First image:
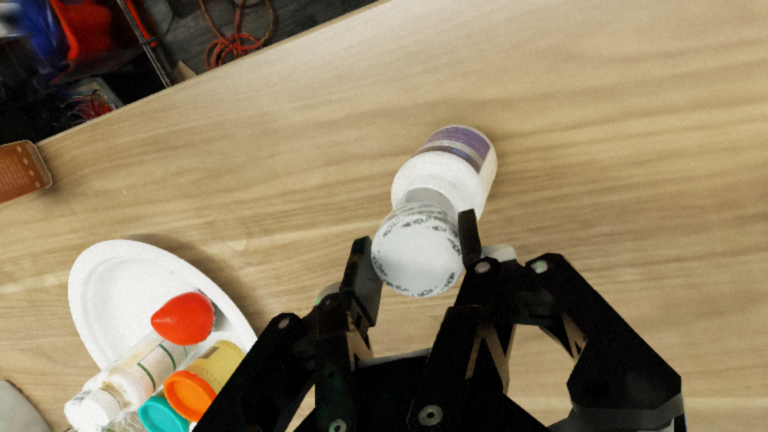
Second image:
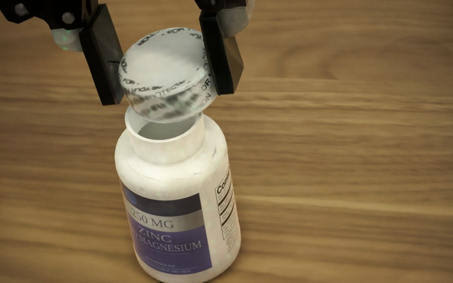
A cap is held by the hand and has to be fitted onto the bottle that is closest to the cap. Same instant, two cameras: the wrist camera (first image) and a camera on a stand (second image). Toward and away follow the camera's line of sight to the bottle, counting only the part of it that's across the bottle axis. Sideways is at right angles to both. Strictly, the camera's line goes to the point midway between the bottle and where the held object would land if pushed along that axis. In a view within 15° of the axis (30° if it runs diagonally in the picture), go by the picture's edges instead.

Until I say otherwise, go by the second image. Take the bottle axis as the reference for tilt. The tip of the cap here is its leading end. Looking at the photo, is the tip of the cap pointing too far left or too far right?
It's pointing too far right.
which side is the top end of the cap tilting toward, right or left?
left
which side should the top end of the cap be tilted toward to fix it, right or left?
right
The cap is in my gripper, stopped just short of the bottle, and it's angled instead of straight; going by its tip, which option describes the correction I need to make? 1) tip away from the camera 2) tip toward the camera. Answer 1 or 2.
1
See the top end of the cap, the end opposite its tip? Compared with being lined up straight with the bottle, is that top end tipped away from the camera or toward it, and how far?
Away from the camera, 3 degrees.
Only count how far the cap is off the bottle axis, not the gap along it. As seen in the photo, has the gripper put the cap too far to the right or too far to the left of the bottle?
It has put it too far to the right.
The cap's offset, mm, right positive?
7.0 mm
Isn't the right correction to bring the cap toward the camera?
Yes
